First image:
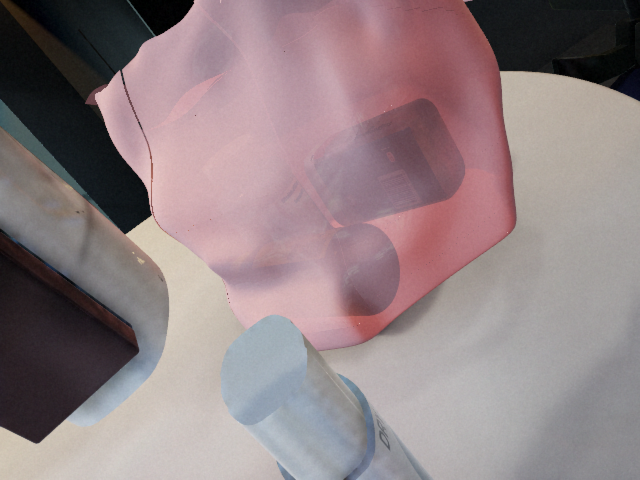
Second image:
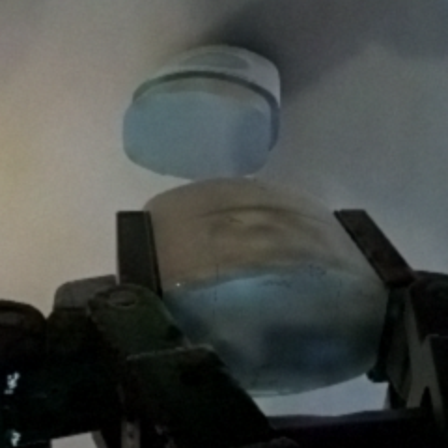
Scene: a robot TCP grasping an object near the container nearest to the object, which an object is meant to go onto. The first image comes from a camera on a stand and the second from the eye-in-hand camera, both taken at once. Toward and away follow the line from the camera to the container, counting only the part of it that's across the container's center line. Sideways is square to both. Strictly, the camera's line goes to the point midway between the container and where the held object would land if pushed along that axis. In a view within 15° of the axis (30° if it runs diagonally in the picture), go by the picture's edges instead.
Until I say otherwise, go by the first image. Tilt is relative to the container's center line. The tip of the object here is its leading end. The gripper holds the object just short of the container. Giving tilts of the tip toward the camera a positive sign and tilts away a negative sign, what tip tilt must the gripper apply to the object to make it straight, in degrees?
+12°
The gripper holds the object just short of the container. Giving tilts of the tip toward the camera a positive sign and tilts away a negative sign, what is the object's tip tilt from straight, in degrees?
-12°
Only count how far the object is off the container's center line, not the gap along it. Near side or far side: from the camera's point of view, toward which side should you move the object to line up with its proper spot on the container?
Far side
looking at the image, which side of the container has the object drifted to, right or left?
left
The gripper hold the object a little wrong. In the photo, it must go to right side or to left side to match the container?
Right side
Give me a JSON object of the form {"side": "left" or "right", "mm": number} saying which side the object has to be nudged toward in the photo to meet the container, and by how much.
{"side": "right", "mm": 17.6}
